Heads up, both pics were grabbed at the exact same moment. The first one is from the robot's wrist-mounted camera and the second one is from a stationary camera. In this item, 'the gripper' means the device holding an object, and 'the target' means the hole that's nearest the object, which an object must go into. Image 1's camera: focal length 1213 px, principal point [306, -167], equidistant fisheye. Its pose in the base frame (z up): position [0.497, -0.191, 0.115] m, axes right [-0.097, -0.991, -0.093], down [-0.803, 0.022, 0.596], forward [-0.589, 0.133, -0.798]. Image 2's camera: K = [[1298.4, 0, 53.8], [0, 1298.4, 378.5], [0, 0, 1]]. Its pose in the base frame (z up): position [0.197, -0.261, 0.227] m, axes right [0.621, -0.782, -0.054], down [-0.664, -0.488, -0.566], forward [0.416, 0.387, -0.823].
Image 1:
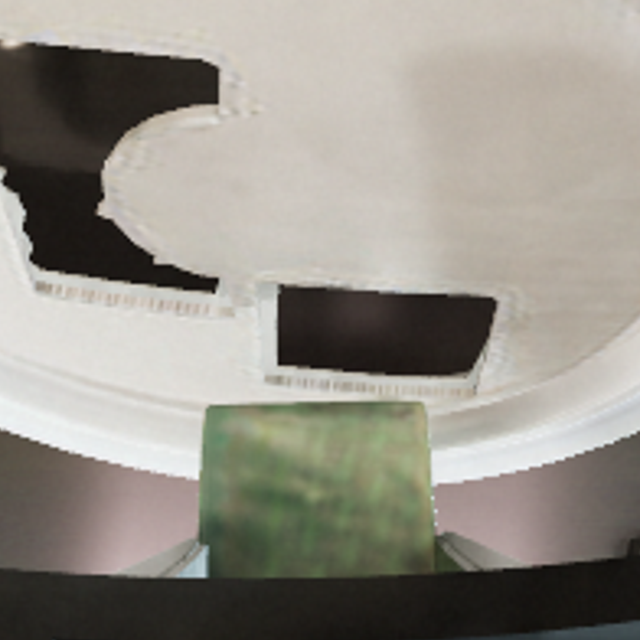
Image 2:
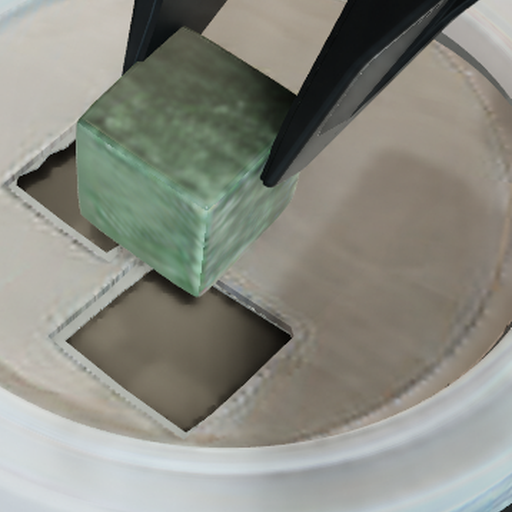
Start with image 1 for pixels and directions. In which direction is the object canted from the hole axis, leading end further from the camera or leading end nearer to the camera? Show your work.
Leading end at [317, 435]
20 mm back along its center line: [319, 567]
If it were straight, that would be at [304, 563]
The difference has a component of 4.1 px further from the camera
At about 2.26 px/mm, that's 4.1 / 2.26 = 1.8 mm
Its tail end leans asin(1.8 / 20) = 5° that way, so its leading end points nearer to the camera
=> Nearer
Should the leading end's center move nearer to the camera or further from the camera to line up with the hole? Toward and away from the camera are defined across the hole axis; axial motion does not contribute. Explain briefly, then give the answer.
Image 1: leading end at [317, 435], hole at [374, 345]
Image 2: leading end at [185, 209], hole at [171, 335]
Let g be the gap along the axis, d the offset away from image 1's camera, and s the offset to the right in image 1
s ≈ -7.4 mm
In image 1 it looks 13.6 mm out along the axis: 0.87 g + 0.49 d + 0.01 s = 13.6
In image 2 it looks 24.2 mm out along the axis: 0.59 g - 0.62 d - 0.52 s = 24.2
Solving: g = 22.3 mm, d = -11.6 mm
=> Further
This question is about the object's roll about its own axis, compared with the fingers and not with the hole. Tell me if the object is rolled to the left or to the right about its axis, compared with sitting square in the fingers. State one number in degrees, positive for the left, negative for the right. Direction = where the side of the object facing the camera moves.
1
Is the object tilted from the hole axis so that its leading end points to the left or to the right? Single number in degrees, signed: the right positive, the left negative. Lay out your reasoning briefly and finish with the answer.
Leading end at [317, 435]
20 mm back along its center line: [319, 567]
If it were straight, that would be at [304, 563]
The difference has a component of 15.4 px to the right
At about 7.51 px/mm, that's 15.4 / 7.51 = 2.1 mm
Its tail end leans asin(2.1 / 20) = 6° that way, so its leading end points to the left
=> -6
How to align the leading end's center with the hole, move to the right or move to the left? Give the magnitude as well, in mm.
7.4 mm right
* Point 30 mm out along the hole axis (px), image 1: [361, 517]
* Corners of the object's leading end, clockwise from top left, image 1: [200, 399], [428, 394], [418, 462], [222, 466]
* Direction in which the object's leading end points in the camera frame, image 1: [-0.01, -0.67, 0.74]
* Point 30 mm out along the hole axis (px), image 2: [174, 236]
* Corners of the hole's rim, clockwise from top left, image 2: [44, 339], [158, 239], [299, 331], [186, 443]
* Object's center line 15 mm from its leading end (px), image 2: [189, 162]
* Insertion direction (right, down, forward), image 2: [0.05, 0.57, 0.82]
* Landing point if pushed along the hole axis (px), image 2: [182, 282]
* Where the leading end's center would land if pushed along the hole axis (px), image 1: [330, 305]
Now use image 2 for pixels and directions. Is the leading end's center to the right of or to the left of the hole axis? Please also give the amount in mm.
1.8 mm right
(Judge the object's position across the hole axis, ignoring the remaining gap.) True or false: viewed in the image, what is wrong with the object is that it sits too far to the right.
True
